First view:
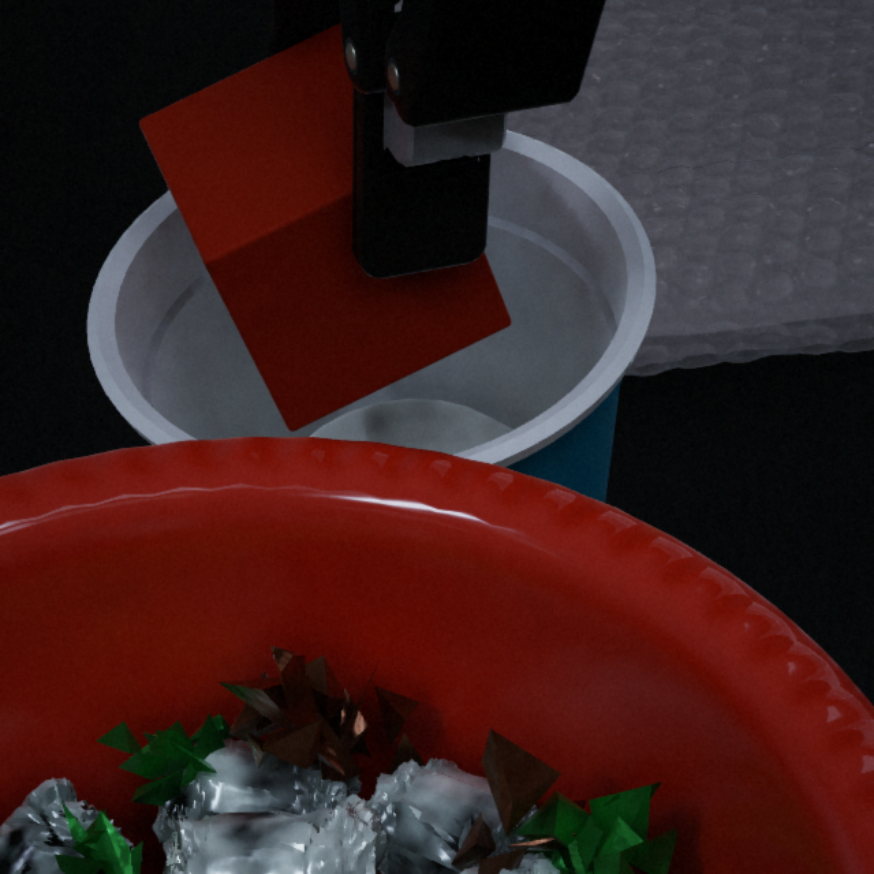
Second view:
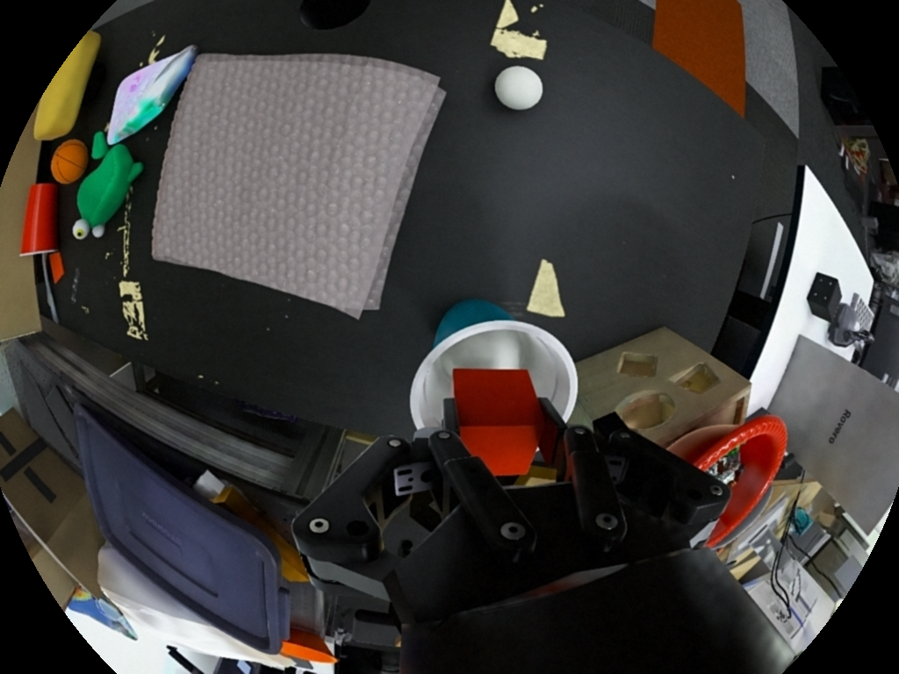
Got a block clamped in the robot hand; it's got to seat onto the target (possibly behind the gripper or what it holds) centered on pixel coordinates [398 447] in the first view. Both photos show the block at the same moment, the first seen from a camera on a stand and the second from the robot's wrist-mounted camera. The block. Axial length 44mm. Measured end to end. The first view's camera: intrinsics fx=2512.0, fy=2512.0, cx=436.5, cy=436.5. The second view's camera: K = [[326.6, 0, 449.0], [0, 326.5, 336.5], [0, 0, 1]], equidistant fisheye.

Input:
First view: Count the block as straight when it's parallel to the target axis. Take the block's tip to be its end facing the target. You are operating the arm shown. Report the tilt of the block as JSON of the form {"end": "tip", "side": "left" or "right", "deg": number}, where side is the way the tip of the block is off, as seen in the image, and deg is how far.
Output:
{"end": "tip", "side": "right", "deg": 12}

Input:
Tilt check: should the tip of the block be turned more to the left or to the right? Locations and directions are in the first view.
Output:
left

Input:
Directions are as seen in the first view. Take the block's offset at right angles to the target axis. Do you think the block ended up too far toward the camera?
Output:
No

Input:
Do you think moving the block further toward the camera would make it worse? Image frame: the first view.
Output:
No

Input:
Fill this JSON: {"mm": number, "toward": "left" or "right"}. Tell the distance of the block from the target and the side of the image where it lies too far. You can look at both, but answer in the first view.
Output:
{"mm": 2.6, "toward": "left"}

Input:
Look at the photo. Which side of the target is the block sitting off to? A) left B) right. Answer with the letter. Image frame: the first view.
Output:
A

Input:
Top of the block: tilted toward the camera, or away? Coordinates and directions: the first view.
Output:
Toward
